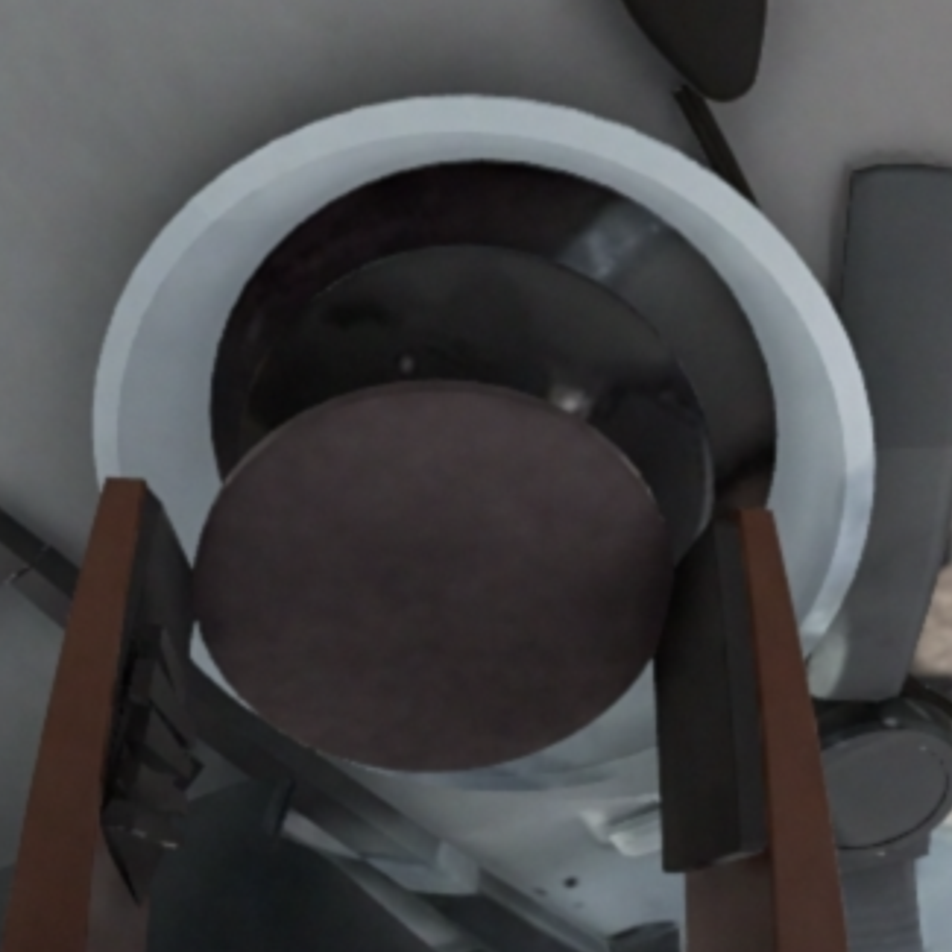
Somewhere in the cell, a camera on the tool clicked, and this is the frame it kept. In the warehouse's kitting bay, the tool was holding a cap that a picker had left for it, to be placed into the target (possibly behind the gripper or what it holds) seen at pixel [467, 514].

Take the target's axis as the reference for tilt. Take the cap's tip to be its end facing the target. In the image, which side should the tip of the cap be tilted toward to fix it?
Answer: Right
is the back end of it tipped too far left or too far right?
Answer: right
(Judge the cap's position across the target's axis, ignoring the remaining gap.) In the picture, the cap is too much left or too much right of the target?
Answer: Too much left
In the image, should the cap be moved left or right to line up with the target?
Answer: Right
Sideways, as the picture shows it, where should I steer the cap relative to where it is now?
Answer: Further right
